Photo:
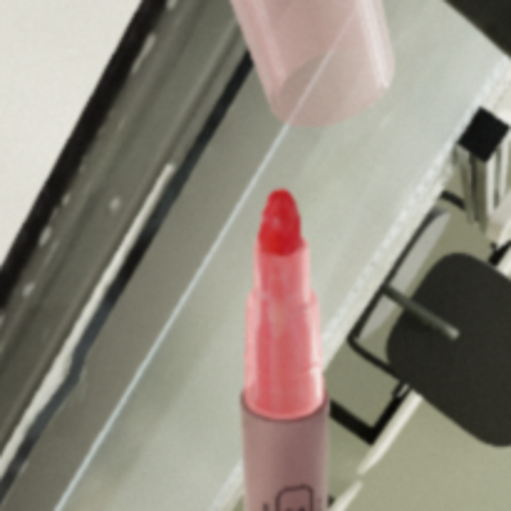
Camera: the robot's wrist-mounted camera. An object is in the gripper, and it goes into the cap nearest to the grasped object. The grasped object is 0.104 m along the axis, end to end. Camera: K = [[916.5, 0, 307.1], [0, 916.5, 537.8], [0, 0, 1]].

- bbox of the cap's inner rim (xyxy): [278, 47, 385, 122]
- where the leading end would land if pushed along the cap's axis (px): (255,121)
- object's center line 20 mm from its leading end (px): (284,353)
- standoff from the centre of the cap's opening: 9 mm

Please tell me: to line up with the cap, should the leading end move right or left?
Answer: right

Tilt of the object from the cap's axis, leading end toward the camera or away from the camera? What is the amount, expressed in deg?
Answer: 13.8° away

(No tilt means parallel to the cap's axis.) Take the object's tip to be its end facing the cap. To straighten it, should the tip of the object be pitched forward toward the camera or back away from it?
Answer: The tip should be pitched forward toward the camera.
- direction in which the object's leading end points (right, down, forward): [0.00, -0.73, -0.69]

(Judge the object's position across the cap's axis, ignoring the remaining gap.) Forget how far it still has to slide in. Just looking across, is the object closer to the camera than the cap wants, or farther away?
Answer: closer

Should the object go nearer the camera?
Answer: No

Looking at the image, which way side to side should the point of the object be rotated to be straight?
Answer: Left

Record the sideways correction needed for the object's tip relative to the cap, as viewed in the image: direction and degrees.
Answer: Left, 18.9°
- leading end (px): (281,190)
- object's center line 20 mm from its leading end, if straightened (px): (330,318)
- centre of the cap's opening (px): (331,84)
